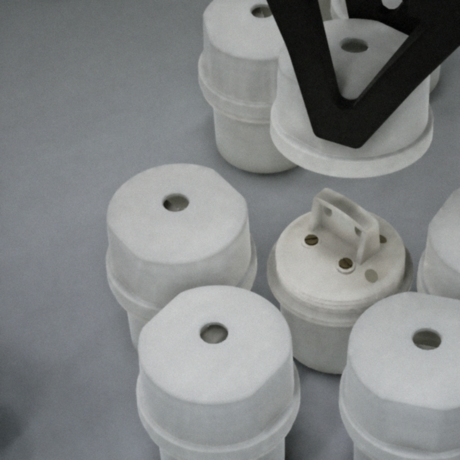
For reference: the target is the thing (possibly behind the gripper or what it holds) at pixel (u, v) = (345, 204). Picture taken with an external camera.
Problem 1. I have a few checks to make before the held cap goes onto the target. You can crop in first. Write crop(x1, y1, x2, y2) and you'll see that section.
crop(210, 10, 460, 260)
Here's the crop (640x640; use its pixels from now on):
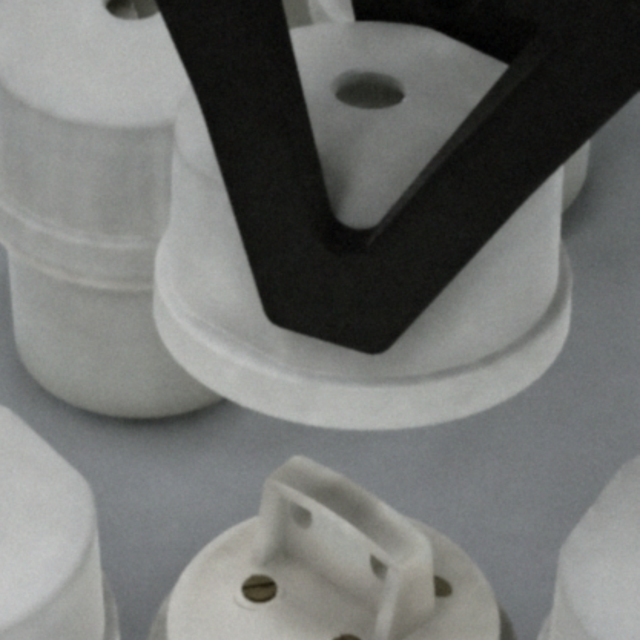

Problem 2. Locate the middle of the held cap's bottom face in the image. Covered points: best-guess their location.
(360, 308)

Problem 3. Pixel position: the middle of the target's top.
(347, 498)

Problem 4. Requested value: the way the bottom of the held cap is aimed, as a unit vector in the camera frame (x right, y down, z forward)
[0.01, 0.78, 0.63]

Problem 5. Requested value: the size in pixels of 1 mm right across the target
8.0

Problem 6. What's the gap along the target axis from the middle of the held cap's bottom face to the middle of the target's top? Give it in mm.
26.8 mm

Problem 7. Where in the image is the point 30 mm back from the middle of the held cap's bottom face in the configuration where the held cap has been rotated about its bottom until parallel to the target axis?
(365, 115)

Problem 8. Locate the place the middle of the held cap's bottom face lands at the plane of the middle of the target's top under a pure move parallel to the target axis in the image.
(356, 465)

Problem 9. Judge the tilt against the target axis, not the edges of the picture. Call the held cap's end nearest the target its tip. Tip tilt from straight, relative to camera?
7° toward the camera.

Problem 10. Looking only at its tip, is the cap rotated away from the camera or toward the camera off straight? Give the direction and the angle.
Toward the camera, 7°

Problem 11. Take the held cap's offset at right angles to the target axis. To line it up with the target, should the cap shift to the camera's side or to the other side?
the camera's side

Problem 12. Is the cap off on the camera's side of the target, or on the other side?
the other side

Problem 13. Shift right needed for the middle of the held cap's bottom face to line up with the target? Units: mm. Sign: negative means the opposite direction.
-1.0

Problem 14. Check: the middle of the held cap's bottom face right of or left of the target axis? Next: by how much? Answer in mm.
Right, 1.0 mm
